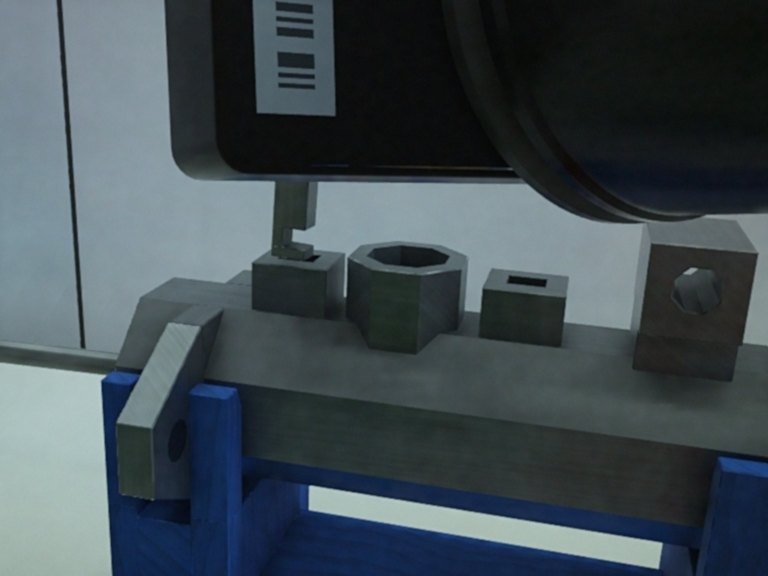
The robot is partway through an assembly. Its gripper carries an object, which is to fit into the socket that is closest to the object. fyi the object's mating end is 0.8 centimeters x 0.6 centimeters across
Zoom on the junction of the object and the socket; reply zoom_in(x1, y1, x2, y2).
zoom_in(210, 160, 360, 310)
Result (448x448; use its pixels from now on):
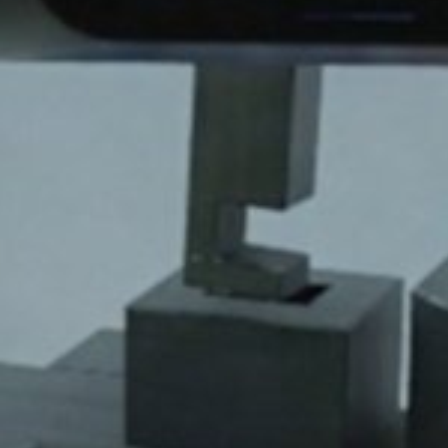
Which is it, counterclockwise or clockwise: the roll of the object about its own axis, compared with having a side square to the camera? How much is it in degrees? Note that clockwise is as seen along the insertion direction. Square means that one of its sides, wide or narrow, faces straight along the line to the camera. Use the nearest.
Clockwise, 22.6 degrees
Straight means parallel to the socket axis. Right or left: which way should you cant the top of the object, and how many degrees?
Left, 2.8 degrees
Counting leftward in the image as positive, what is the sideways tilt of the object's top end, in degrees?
-2.8°
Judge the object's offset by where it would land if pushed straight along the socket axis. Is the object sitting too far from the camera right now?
No
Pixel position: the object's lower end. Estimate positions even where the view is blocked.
(245, 286)
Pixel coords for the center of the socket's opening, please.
(267, 290)
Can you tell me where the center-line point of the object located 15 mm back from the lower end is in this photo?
(257, 89)
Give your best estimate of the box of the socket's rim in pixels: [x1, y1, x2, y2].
[200, 274, 334, 306]
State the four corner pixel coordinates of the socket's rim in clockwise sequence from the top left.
(200, 295), (229, 274), (334, 285), (308, 306)
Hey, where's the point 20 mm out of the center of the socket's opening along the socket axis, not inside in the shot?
(271, 37)
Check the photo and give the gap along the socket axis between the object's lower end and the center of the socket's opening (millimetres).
2.7 mm
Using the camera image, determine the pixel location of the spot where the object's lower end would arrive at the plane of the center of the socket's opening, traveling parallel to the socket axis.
(244, 320)
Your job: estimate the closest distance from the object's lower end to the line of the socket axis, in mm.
8.9 mm
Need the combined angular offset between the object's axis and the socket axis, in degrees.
2.8 degrees
